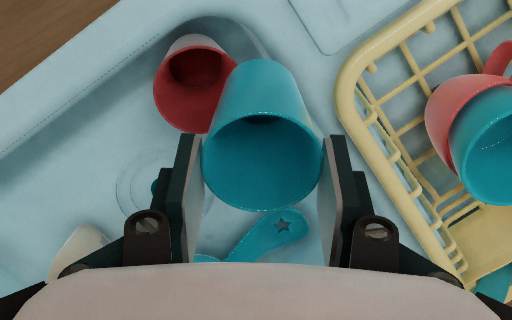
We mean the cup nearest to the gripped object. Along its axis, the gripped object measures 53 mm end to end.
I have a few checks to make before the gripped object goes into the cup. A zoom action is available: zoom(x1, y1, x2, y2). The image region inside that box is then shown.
zoom(90, 0, 380, 290)
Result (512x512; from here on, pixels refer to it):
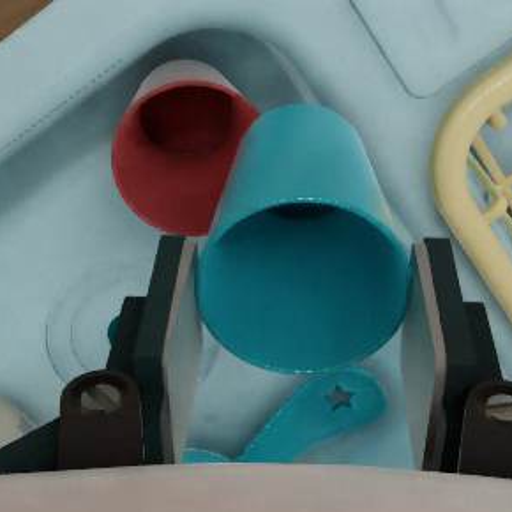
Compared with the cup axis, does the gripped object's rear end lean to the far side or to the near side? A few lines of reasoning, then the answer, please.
Leading end at (300, 163)
50 mm back along its center line: (303, 282)
If it were straight, that would be at (341, 244)
The difference has a component of 27.8 px to the far side
At about 4.69 px/mm, that's 27.8 / 4.69 = 5.9 mm
Its rear end leans asin(5.9 / 50) = 7° that way, so its leading end points to the near side
Final answer: Far side
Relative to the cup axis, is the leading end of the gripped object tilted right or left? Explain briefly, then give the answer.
Leading end at (300, 163)
50 mm back along its center line: (303, 282)
If it were straight, that would be at (341, 244)
The difference has a component of 47.3 px left
At about 5.22 px/mm, that's 47.3 / 5.22 = 9.1 mm
Its rear end leans asin(9.1 / 50) = 10° that way, so its leading end points right
Final answer: Right
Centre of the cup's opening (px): (193, 161)
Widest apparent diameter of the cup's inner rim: 153 px
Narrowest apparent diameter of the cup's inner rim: 146 px
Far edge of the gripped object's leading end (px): (317, 217)
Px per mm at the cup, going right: 3.9
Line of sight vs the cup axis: 18°
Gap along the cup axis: 18.2 mm
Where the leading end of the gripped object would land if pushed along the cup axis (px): (290, 141)
